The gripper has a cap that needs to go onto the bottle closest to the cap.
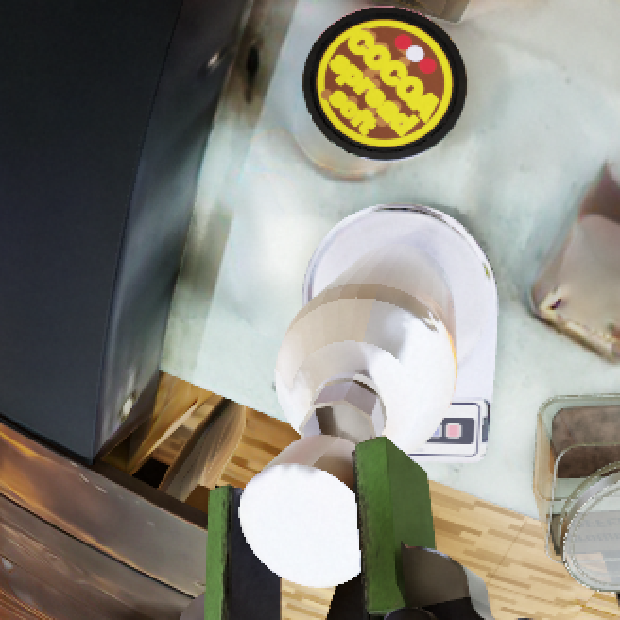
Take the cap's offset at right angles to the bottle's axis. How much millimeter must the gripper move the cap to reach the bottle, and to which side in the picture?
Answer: 3.8 mm to the left
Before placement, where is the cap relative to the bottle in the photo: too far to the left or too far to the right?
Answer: It's too far to the right.
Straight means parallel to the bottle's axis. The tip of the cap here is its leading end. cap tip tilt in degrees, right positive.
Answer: 9.2
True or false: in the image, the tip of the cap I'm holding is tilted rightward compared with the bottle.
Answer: True
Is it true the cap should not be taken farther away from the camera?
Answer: No
